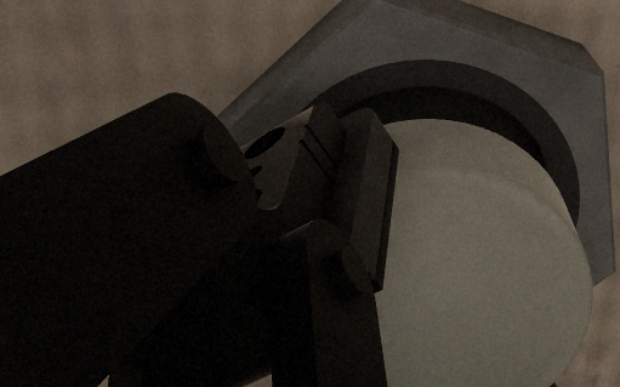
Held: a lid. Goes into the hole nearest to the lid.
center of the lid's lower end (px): (424, 255)
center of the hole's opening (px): (422, 217)
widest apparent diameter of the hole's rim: 270 px
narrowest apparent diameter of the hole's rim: 238 px
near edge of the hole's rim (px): (403, 87)
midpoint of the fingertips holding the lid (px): (420, 301)
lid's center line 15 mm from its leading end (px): (430, 306)
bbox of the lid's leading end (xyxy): [276, 117, 570, 367]
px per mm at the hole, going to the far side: 4.5
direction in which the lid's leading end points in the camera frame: [-0.05, -0.57, 0.82]
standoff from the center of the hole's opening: 23 mm
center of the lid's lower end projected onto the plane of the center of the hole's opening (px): (416, 194)
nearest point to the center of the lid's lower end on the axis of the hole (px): (431, 279)
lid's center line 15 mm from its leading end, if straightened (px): (431, 303)
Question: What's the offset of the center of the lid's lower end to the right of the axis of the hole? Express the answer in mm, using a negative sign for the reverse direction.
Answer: -1
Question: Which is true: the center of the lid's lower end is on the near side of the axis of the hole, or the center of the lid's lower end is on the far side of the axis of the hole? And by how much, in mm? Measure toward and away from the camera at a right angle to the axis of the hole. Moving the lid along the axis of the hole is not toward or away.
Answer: near side, 5 mm
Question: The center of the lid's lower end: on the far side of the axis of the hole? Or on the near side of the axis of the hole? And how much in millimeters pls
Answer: near side, 5 mm
